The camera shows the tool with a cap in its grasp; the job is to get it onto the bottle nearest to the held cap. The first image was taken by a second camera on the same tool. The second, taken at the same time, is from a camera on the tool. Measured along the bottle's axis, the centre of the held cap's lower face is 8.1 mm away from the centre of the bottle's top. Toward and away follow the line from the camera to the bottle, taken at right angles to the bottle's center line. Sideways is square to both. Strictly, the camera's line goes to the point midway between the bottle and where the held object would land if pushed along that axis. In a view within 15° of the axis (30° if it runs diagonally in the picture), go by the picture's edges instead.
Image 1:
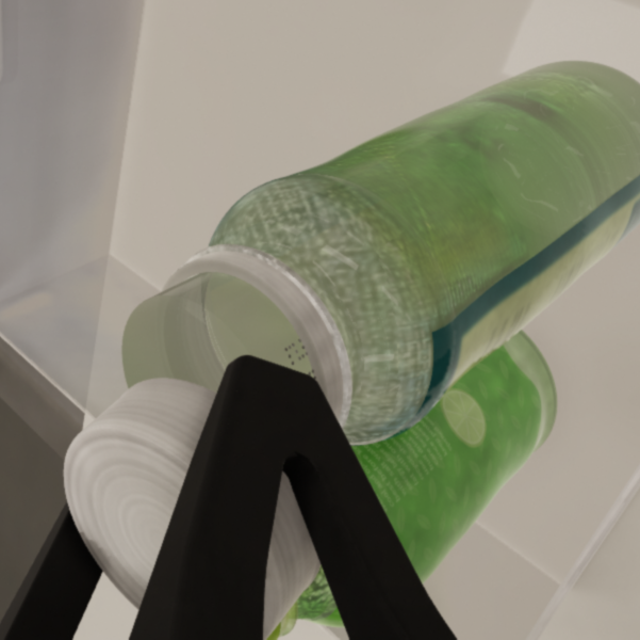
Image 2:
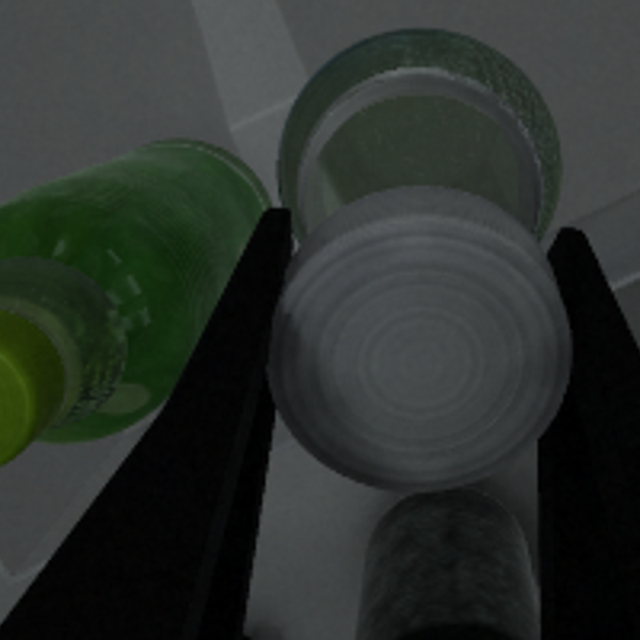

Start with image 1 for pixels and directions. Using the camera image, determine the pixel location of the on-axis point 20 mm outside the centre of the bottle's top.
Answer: (102, 447)
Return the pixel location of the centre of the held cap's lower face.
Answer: (209, 490)
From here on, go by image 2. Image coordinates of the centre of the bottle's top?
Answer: (421, 210)
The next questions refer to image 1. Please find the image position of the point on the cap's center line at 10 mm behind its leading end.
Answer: (170, 530)
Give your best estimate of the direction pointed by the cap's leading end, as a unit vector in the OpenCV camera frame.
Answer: [0.61, -0.38, 0.70]
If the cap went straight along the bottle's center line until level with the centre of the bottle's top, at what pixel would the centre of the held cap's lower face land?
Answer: (241, 465)
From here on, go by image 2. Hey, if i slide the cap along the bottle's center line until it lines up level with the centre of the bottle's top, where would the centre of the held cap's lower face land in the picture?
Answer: (421, 302)
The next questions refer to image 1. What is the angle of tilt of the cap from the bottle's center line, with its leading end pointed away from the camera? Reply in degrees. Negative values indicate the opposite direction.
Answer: 1
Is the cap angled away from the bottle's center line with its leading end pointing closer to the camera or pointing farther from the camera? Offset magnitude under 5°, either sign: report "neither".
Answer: neither
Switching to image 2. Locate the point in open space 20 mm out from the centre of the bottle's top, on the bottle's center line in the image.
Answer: (420, 242)
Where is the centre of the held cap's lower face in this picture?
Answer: (420, 319)
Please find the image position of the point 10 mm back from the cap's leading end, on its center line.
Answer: (421, 354)
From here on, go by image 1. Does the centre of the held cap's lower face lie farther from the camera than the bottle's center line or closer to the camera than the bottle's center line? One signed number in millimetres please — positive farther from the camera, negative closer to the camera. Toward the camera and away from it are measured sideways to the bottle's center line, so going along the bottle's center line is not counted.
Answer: 0
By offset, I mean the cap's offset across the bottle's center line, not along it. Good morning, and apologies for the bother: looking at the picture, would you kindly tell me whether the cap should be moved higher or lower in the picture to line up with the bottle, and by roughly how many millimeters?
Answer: Higher, by 14 mm
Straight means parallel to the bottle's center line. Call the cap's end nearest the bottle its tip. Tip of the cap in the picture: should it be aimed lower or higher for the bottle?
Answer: lower
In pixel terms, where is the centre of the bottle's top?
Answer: (191, 391)
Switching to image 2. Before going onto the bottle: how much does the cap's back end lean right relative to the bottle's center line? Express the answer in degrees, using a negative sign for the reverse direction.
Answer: 1
